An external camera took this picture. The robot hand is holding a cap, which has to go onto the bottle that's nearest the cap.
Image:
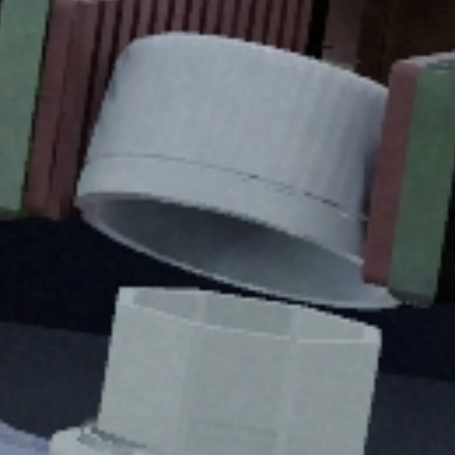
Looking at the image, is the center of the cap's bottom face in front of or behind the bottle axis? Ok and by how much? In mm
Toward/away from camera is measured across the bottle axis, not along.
Hard to tell from this view: probably between 6.0 mm in front and 5.0 mm behind. A closer look or another angle would help.
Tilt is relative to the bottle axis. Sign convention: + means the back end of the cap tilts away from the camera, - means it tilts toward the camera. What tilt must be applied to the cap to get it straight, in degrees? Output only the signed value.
-19.0
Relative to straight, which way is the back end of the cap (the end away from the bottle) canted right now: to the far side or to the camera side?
Far side
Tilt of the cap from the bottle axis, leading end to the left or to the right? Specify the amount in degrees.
left, 7.1°
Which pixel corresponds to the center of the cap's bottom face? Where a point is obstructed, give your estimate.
(239, 250)
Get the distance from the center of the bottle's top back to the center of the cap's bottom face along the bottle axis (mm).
6.0 mm
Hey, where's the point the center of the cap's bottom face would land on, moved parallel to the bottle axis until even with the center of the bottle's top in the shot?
(228, 318)
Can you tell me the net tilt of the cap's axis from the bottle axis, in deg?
20.2°
